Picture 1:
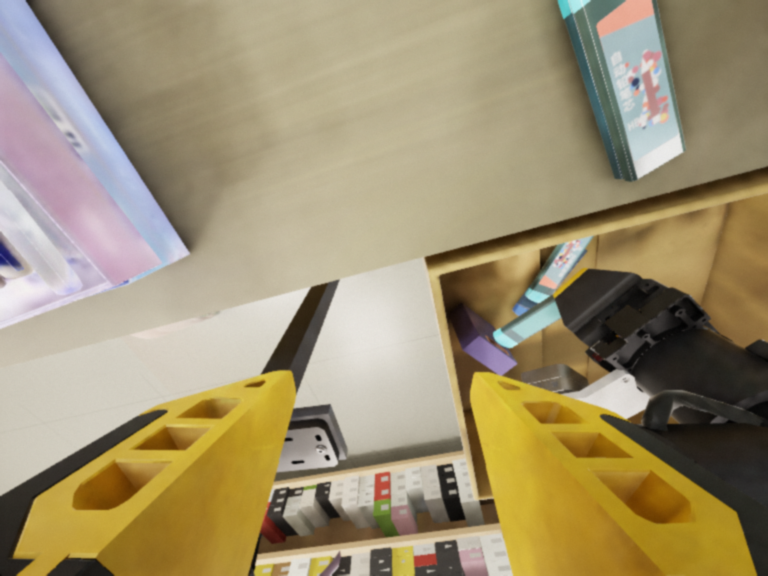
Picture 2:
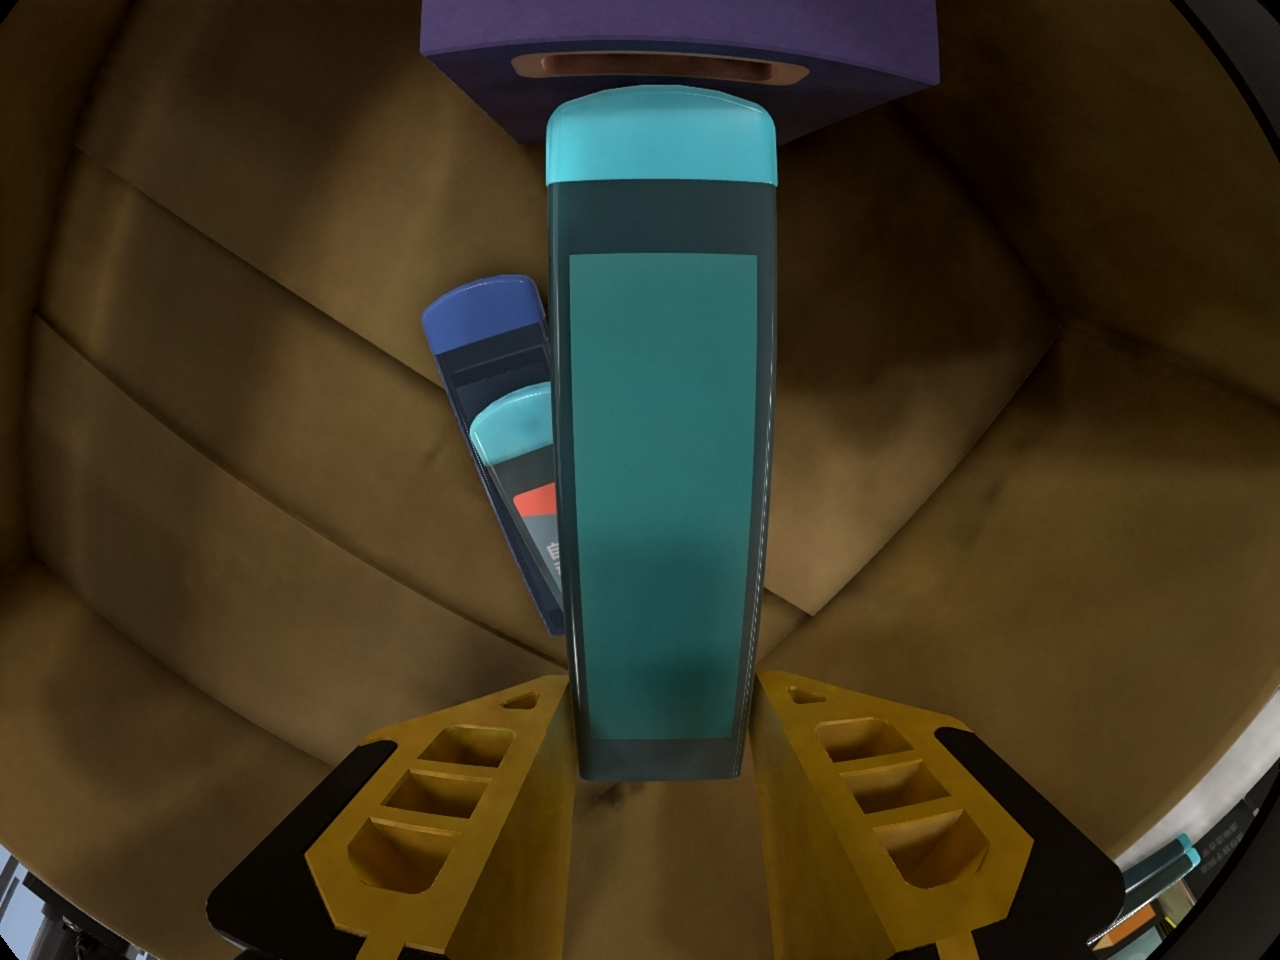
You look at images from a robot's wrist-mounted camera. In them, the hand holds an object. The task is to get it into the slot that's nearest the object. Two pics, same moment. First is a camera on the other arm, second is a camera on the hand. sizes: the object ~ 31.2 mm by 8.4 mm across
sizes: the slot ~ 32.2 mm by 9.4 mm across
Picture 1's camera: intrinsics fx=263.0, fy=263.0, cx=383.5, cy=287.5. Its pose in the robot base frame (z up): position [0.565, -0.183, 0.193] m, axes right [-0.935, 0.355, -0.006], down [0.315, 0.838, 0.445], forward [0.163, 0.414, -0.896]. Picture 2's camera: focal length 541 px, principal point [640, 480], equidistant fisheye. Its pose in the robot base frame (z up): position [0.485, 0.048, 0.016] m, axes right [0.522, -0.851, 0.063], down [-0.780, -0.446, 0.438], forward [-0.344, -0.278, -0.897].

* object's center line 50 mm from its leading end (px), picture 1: [536, 319]
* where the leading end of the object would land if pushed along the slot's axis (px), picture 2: [660, 69]
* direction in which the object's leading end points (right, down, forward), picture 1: [-0.60, 0.61, 0.51]
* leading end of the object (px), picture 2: [660, 92]
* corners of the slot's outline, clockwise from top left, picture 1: [487, 336], [504, 349], [508, 354], [489, 341]
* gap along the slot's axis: 3.7 mm
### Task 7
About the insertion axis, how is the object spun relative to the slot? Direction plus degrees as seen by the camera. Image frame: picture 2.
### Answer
CCW 4°
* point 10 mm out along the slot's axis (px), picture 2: [661, 130]
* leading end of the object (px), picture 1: [499, 342]
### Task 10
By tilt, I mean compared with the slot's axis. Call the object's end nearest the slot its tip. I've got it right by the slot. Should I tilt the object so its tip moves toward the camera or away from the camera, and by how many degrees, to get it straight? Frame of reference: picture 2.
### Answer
Tip toward the camera, 10°
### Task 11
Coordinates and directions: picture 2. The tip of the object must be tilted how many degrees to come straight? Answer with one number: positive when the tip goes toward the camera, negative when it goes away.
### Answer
+10°
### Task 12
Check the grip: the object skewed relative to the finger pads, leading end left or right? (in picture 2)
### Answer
right
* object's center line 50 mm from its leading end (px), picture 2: [663, 437]
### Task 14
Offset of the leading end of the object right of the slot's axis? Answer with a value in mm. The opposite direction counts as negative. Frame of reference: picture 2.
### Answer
-0.2
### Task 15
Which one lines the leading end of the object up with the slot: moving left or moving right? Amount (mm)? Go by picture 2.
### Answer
right, 0.2 mm
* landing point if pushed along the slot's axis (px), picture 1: [496, 344]
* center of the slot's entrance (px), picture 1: [497, 345]
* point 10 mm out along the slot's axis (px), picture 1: [504, 340]
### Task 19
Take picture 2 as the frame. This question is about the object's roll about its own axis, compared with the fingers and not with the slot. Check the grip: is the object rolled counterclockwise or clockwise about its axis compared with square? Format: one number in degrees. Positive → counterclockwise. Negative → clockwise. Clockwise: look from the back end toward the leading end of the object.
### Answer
-1
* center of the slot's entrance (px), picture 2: [661, 64]
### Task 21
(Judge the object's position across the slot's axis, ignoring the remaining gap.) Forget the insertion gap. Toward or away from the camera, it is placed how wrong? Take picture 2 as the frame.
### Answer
Too far away from the camera
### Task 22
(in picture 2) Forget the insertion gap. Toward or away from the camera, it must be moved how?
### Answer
Toward the camera
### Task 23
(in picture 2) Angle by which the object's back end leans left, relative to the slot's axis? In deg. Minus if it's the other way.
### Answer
-1
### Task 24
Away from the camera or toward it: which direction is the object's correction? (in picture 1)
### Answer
Toward the camera.
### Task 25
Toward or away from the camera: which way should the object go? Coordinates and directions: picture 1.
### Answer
Toward the camera
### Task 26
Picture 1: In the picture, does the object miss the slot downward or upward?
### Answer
It misses upward in the picture.
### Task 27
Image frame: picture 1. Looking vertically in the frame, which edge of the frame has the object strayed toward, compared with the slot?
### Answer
The top edge
